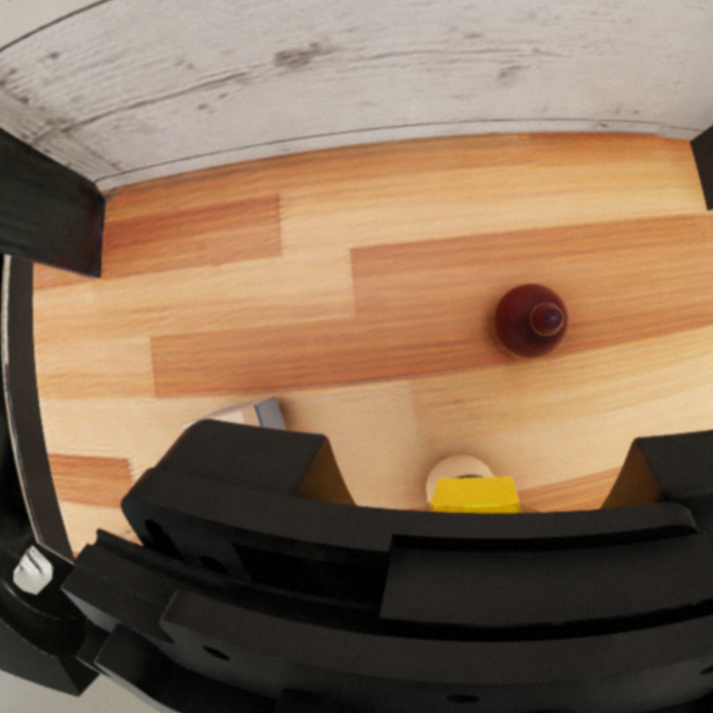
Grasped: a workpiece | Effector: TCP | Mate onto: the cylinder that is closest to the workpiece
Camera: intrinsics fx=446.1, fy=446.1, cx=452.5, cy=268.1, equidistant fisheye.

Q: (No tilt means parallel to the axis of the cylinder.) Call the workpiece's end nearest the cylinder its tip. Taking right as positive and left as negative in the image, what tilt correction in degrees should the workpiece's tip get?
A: -8°
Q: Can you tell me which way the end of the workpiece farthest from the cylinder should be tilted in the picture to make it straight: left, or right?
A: Right
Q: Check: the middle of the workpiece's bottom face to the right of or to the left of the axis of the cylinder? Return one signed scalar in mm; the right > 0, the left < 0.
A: 2.1
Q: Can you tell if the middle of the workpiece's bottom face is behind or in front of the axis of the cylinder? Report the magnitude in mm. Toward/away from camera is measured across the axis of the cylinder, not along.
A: 0.9 mm behind
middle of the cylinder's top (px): (469, 509)
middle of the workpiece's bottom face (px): (476, 512)
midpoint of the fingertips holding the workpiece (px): (473, 513)
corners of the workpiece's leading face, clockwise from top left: (437, 477), (513, 475), (513, 543), (440, 545)
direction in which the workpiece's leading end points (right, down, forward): [0.05, 0.15, 0.99]
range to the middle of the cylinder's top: 18.1 cm
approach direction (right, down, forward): [-0.10, 0.15, 0.98]
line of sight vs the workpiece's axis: 23 degrees
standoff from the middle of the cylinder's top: 2.6 mm
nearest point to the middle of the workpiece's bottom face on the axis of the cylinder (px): (470, 512)
